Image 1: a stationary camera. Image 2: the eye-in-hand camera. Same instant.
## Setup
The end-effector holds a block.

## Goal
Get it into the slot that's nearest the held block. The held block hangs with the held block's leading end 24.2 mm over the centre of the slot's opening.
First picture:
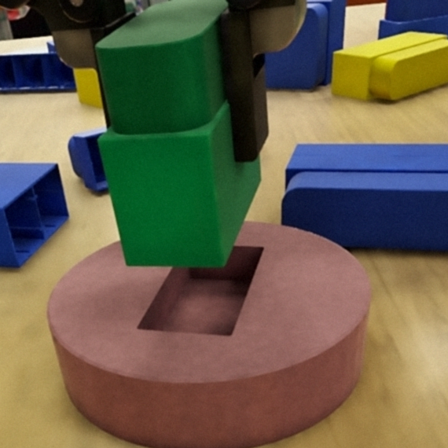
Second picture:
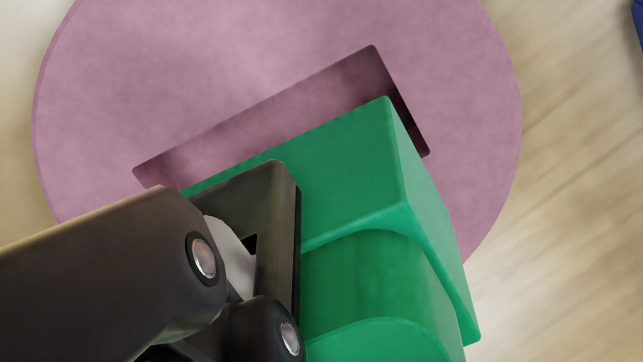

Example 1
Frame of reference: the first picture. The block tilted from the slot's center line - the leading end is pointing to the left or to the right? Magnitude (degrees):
Right, 3.1°

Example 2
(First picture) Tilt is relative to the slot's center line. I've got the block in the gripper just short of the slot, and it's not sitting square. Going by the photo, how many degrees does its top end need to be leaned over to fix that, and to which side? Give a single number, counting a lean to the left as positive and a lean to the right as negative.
-3.1°

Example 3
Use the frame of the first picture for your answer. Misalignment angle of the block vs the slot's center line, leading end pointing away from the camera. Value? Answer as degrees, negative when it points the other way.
+1.9

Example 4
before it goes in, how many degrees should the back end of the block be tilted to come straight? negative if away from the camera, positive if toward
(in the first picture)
-1.9°

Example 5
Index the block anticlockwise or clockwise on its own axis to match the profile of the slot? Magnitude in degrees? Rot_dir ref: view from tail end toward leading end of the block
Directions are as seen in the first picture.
Anticlockwise, 0.4°
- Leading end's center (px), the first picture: (199, 219)
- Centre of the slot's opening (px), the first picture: (205, 284)
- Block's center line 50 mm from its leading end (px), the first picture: (177, 51)
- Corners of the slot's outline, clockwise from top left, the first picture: (186, 244), (264, 246), (231, 336), (135, 329)
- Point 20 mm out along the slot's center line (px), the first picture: (202, 231)
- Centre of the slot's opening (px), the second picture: (281, 161)
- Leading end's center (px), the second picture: (281, 218)
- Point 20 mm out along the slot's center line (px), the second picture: (283, 208)
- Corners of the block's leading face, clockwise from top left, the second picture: (113, 221), (386, 93), (450, 215), (194, 322)
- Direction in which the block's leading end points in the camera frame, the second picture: [0.00, -0.51, 0.86]
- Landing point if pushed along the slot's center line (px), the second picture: (280, 160)
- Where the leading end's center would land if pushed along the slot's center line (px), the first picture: (204, 284)

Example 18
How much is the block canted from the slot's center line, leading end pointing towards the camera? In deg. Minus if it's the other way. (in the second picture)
-0.9
